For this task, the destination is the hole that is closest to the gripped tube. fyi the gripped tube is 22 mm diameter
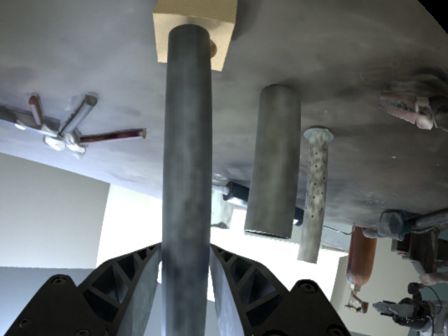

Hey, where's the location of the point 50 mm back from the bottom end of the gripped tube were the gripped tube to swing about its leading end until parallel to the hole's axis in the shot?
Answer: (171, 107)
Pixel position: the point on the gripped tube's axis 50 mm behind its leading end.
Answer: (188, 114)
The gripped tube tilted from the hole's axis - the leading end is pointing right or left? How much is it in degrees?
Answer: left, 10°
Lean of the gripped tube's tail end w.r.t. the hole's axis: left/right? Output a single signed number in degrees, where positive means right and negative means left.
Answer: 10
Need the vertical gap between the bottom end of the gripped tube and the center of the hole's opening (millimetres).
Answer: 11.4 mm
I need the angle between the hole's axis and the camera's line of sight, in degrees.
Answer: 45°
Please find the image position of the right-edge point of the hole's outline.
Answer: (216, 52)
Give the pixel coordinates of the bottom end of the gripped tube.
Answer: (189, 36)
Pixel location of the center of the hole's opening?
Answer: (197, 48)
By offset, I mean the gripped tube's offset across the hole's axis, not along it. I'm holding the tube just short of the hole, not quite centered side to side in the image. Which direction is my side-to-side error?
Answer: Leftward.
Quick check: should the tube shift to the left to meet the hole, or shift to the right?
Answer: It should shift to the right.
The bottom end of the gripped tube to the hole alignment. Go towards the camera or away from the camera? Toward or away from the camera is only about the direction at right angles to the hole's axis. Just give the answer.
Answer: away
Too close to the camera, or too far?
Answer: Too close.
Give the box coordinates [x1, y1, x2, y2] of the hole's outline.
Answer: [177, 34, 217, 60]
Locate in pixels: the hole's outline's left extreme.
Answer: (177, 44)
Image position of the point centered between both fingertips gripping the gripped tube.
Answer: (186, 246)
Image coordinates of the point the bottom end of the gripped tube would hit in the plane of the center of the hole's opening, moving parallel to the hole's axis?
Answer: (192, 24)
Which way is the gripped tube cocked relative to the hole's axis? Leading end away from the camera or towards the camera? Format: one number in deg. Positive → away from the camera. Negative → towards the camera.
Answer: -5
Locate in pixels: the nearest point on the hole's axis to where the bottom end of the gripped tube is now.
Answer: (194, 59)
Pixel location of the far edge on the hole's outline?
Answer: (194, 59)
